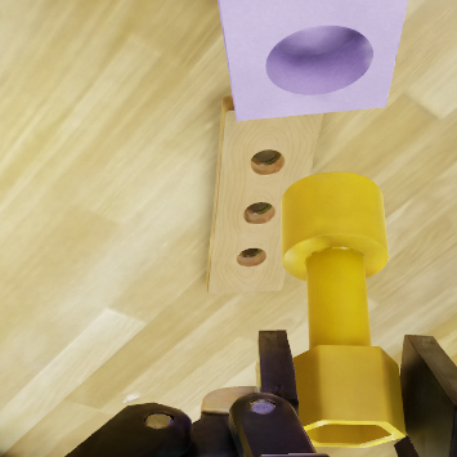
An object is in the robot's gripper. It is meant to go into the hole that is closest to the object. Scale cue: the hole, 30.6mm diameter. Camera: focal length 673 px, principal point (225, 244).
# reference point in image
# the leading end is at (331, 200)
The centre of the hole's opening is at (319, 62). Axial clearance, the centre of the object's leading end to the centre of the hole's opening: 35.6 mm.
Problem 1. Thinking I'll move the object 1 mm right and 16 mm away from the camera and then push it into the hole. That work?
No. That move goes the wrong way. Swing the object's back end 3° right and 7° away from the camera, pivoting on its leading end. Move the object 1 mm right and 16 mm towards the camera. Then guide it straight in.

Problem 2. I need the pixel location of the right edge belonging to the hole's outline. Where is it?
(374, 53)

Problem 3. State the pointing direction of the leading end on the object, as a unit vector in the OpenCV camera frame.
[0.03, -0.87, 0.49]

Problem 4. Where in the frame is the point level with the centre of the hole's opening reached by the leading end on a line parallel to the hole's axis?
(318, 95)

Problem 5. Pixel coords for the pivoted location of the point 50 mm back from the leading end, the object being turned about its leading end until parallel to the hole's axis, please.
(351, 375)
